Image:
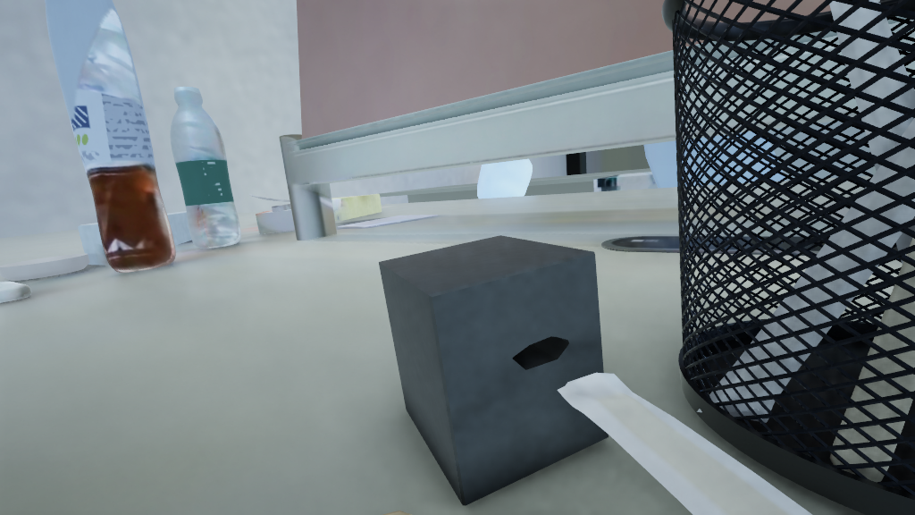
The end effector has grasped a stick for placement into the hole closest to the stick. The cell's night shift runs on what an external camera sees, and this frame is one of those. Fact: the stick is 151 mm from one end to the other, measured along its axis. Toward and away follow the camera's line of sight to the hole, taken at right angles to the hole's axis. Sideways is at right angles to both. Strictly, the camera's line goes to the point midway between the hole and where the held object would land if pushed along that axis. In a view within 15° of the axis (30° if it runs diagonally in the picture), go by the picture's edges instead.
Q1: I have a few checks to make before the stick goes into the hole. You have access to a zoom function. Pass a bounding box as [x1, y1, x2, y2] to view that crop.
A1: [400, 95, 820, 515]
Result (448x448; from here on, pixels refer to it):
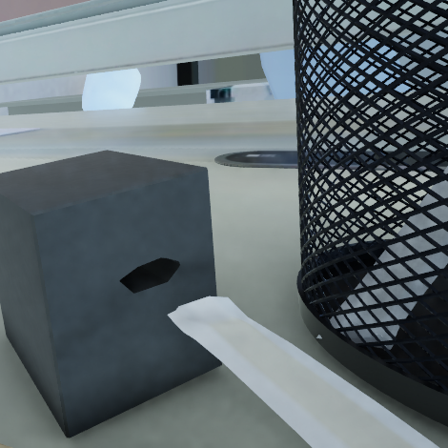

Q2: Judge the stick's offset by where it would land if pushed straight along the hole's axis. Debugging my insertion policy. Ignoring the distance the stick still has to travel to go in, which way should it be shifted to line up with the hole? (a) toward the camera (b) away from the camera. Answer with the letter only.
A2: b

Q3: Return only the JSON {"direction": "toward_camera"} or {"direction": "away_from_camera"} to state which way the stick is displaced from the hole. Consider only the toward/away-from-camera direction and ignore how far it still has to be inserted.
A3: {"direction": "toward_camera"}

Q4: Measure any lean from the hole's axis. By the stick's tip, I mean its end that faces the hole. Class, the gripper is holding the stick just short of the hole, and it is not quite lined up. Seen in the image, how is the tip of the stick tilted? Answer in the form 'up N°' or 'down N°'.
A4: up 6°

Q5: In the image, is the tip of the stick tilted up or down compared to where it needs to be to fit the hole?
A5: up

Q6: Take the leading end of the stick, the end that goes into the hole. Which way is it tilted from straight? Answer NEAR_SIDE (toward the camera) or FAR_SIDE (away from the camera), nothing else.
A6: FAR_SIDE
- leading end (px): [195, 306]
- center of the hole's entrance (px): [150, 274]
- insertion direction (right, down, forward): [-0.40, -0.14, 0.91]

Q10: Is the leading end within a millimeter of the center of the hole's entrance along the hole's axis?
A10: no
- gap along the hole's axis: 1.42 cm
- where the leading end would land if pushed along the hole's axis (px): [143, 273]
